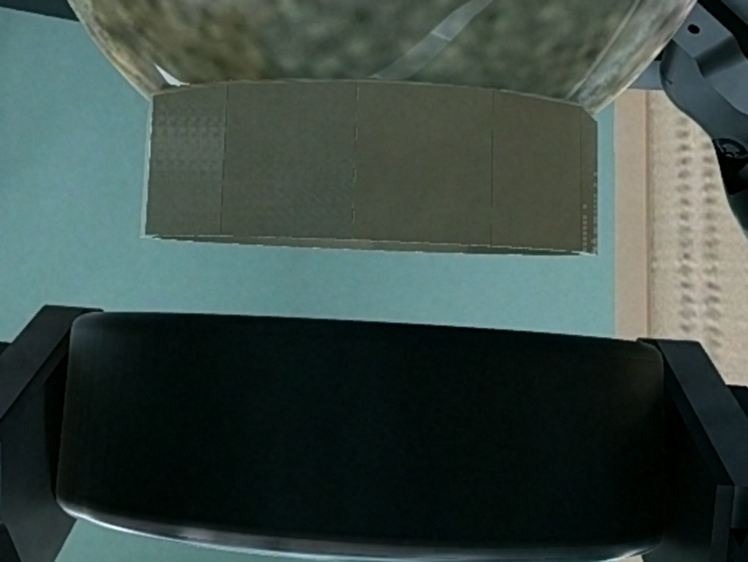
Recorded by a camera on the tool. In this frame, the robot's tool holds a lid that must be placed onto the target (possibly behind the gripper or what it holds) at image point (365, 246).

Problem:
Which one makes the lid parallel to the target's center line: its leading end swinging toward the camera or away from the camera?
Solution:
Toward
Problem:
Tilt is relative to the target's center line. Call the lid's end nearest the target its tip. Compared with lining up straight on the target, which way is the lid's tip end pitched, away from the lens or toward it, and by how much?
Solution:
Away from the lens, 3.8°
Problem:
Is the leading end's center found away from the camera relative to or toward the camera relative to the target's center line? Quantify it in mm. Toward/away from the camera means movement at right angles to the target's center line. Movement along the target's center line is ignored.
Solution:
Hard to tell from this view: somewhere between 35 mm toward and 5 mm toward. I'd look again from closer, or from another side.
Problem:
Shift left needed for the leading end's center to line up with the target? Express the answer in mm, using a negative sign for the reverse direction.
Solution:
0
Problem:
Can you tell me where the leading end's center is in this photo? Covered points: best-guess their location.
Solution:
(363, 329)
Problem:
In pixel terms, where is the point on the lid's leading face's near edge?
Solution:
(364, 320)
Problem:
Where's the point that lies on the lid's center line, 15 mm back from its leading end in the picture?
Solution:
(358, 468)
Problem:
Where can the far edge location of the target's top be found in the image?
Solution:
(365, 251)
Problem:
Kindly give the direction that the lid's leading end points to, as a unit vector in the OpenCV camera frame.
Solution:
[0.05, -0.97, 0.24]
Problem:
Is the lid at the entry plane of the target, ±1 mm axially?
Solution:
No
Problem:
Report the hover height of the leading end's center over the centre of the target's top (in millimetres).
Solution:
10
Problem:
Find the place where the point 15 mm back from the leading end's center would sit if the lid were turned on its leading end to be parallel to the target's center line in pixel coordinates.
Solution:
(359, 467)
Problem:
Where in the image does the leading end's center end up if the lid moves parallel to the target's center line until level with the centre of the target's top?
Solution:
(366, 243)
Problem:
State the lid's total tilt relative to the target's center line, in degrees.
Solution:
3.9
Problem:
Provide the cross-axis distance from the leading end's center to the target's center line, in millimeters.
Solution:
18
